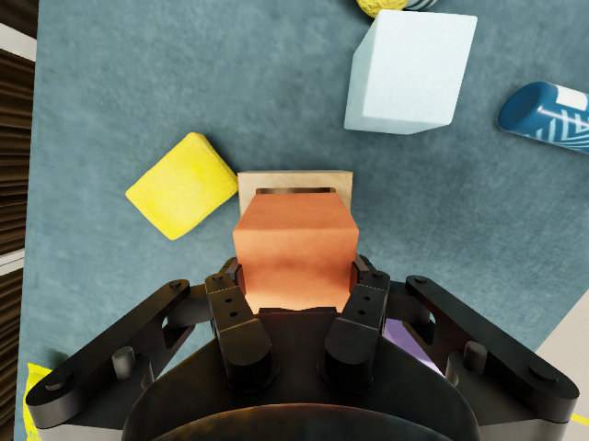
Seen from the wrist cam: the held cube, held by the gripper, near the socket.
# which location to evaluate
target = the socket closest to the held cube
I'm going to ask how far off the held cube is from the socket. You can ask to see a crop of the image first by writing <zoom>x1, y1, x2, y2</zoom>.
<zoom>190, 160, 360, 330</zoom>
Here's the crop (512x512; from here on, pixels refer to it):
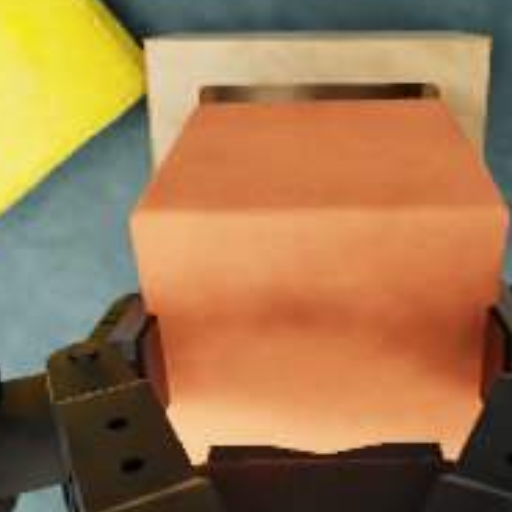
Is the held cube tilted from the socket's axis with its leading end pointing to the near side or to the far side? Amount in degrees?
near side, 9.2 degrees
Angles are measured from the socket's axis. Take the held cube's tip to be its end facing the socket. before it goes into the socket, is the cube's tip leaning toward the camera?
yes
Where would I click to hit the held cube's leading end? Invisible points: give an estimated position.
(321, 210)
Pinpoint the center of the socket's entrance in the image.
(319, 199)
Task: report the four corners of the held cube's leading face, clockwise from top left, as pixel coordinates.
(194, 101), (443, 96), (430, 304), (215, 307)
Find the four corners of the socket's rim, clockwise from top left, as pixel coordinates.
(197, 84), (440, 83), (430, 304), (209, 305)
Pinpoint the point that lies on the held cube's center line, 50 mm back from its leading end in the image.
(323, 308)
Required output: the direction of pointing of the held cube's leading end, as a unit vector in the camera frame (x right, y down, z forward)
[0.00, -0.41, 0.91]
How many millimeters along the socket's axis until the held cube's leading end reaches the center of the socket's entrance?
Can't tell exactly from this far: probably 0 to 18 mm. A closer look would settle it.
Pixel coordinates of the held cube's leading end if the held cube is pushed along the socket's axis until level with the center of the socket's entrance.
(320, 198)
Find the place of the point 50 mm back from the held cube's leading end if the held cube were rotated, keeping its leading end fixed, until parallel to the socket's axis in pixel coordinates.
(323, 277)
